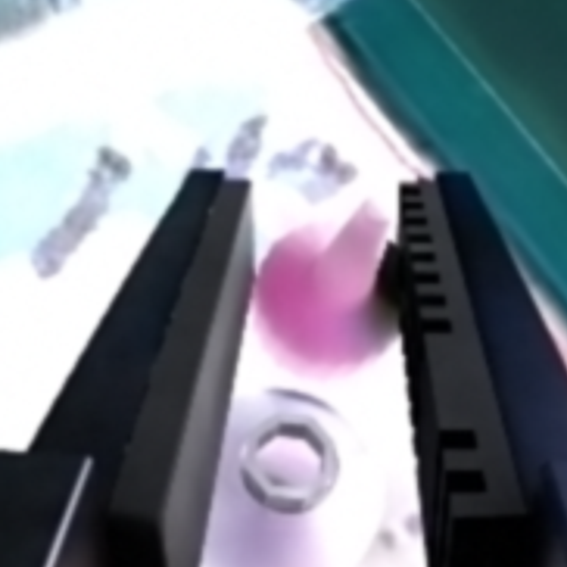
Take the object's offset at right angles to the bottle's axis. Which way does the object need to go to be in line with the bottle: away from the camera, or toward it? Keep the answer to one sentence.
It needs to go toward the camera.

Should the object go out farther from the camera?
No

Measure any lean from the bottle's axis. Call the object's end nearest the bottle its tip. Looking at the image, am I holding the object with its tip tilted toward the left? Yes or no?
Yes

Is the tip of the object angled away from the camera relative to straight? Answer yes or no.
yes

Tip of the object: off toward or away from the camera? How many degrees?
Away, 11.8°
